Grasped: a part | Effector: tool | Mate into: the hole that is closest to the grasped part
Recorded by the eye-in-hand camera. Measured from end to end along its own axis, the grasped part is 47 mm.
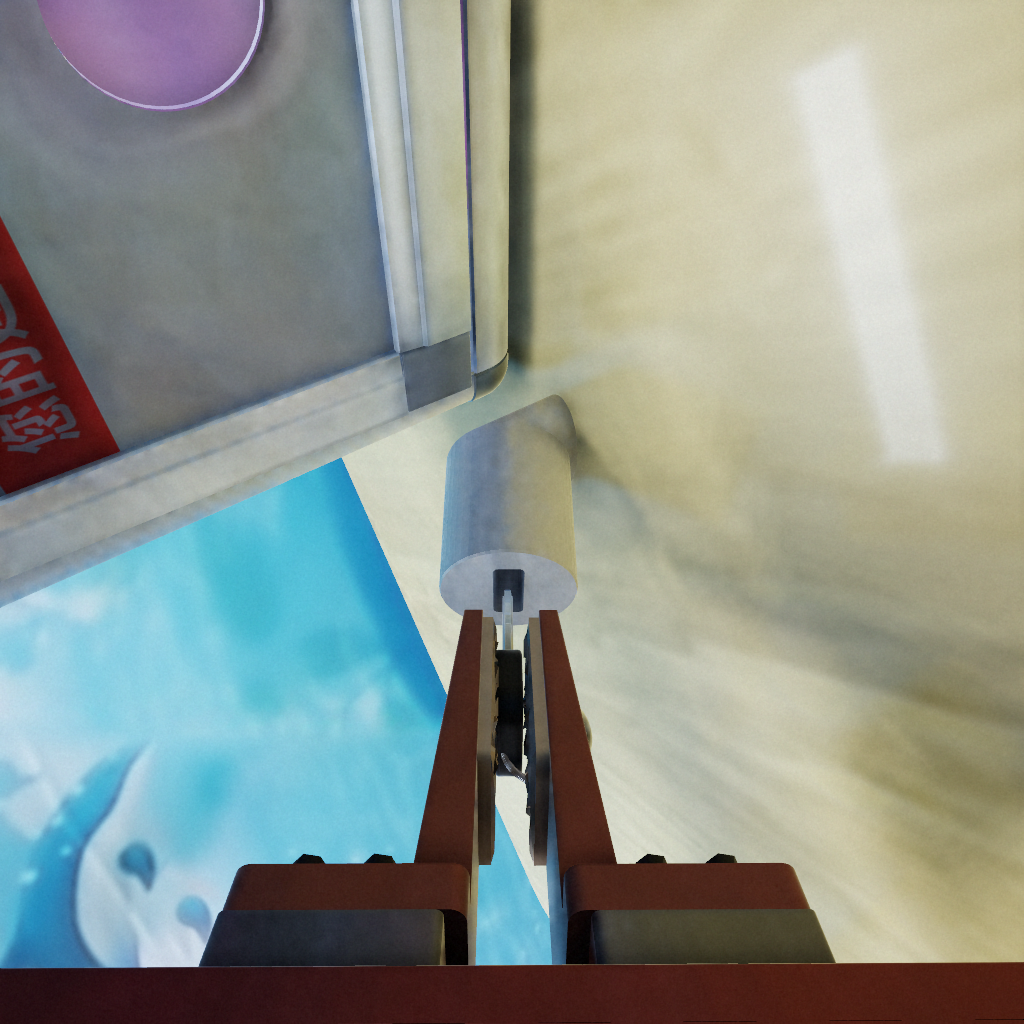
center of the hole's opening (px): [508, 591]
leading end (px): [507, 591]
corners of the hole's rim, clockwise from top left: [492, 569], [524, 569], [523, 611], [493, 611]
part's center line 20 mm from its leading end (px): [507, 654]
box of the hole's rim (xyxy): [492, 569, 524, 611]
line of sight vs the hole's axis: 58 degrees
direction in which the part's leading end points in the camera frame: [-0.01, -0.55, 0.83]
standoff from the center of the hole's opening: 0.3 mm
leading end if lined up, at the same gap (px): [508, 592]
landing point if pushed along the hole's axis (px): [507, 589]

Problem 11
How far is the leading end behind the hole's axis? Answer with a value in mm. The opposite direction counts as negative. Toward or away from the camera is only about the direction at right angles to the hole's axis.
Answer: -0.6

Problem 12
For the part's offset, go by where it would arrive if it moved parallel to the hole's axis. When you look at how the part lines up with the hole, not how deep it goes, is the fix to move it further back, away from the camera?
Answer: Yes

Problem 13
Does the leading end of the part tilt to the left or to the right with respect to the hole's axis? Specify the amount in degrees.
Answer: 0 degrees

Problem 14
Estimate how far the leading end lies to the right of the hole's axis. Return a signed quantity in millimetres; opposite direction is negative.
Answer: -0.2

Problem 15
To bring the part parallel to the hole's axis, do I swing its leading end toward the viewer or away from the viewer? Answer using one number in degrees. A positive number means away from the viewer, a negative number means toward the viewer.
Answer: -19

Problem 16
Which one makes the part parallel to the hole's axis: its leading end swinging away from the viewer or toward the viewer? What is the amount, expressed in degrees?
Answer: 19 degrees toward
